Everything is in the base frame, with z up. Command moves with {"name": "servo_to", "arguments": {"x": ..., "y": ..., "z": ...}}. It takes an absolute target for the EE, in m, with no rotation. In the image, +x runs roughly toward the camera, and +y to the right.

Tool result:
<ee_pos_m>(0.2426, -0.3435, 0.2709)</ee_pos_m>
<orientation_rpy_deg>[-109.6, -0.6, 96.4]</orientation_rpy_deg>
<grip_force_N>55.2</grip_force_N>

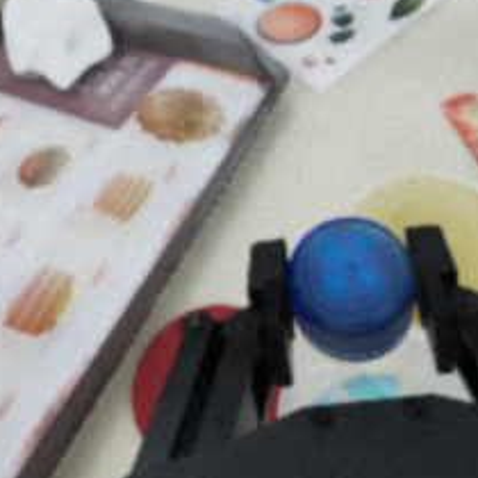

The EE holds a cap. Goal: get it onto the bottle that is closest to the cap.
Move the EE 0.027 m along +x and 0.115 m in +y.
{"name": "servo_to", "arguments": {"x": 0.2696, "y": -0.2285, "z": 0.2709}}
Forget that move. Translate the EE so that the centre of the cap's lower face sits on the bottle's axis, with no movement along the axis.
{"name": "servo_to", "arguments": {"x": 0.2490, "y": -0.3378, "z": 0.2709}}
